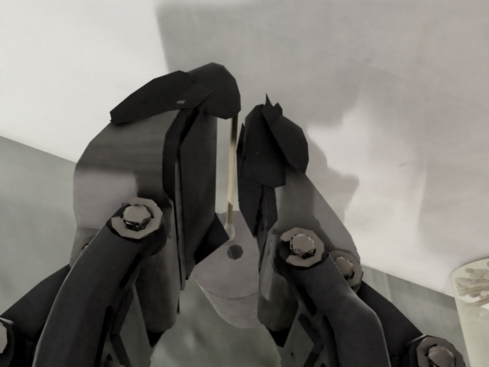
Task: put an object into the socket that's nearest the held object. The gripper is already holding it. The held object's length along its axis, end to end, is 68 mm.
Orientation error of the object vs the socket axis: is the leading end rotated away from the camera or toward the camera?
Toward

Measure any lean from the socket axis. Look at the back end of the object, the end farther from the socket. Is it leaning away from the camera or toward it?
Away

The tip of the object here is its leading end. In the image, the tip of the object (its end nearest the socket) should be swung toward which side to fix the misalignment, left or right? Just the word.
right

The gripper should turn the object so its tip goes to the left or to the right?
So the tip goes to the right.

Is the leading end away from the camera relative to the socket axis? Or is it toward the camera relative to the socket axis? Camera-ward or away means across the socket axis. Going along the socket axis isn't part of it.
Toward

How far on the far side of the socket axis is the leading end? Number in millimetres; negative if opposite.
-2.9

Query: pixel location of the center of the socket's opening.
(235, 252)

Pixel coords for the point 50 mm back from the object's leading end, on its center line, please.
(233, 146)

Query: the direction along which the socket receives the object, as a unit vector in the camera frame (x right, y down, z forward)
[0.12, 0.50, 0.86]

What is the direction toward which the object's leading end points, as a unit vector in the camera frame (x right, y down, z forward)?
[-0.06, 0.68, 0.73]

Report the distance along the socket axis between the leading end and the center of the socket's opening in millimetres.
17.0 mm

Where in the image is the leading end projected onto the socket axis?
(228, 235)

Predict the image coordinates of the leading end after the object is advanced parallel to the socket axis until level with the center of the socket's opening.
(234, 259)

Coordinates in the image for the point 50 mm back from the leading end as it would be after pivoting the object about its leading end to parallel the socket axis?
(202, 175)
